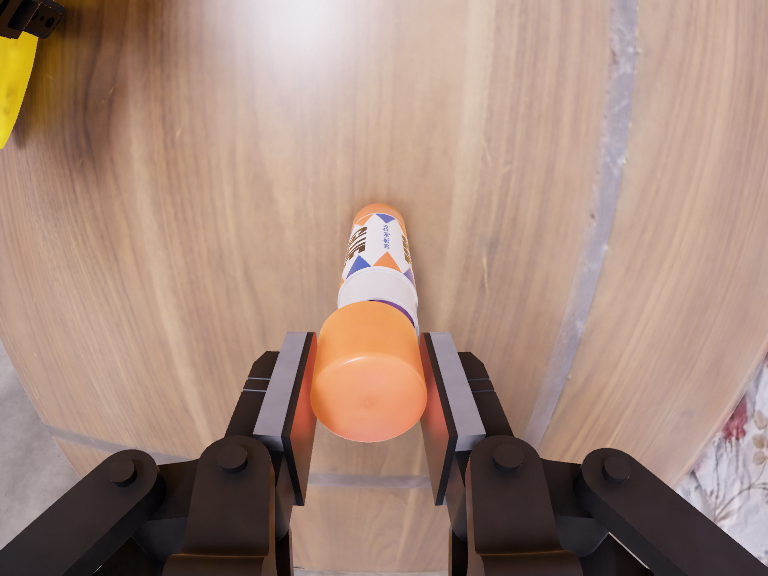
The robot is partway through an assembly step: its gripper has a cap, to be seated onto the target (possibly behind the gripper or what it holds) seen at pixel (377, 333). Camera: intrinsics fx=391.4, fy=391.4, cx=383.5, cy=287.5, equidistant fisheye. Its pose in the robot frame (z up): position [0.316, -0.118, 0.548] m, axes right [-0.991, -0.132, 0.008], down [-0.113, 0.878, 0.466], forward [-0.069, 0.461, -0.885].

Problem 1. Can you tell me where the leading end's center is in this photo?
(367, 345)
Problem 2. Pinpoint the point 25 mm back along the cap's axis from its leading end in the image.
(368, 404)
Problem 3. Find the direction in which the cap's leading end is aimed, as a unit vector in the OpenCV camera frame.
[-0.05, -0.40, 0.91]
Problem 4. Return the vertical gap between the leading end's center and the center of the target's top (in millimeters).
9 mm
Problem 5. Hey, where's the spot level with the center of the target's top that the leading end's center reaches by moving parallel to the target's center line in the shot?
(368, 327)
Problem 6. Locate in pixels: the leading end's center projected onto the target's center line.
(376, 351)
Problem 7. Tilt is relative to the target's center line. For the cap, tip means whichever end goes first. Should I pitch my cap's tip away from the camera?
No.
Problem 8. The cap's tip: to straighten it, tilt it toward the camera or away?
Toward, by 4°.
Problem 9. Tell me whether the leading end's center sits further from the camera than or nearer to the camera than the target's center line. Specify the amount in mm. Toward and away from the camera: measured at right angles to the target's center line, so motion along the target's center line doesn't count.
Nearer, 2 mm
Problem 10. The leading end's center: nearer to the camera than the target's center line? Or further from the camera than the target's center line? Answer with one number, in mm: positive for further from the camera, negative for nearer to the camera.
-2
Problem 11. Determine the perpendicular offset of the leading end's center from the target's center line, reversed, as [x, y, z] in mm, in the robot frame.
[-2.8, 1.9, 0.0]
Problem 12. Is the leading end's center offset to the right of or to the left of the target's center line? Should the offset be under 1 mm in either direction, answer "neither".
Left
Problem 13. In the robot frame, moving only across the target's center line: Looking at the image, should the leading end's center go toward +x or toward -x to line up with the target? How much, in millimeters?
-x, 3 mm
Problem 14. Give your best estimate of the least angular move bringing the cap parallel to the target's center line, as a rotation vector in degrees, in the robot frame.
[-4, 2, 0]
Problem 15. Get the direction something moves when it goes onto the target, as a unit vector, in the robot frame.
[0.00, 0.00, -1.00]
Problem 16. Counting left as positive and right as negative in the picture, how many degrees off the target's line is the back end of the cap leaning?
-2°
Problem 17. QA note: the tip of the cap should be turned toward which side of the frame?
Right
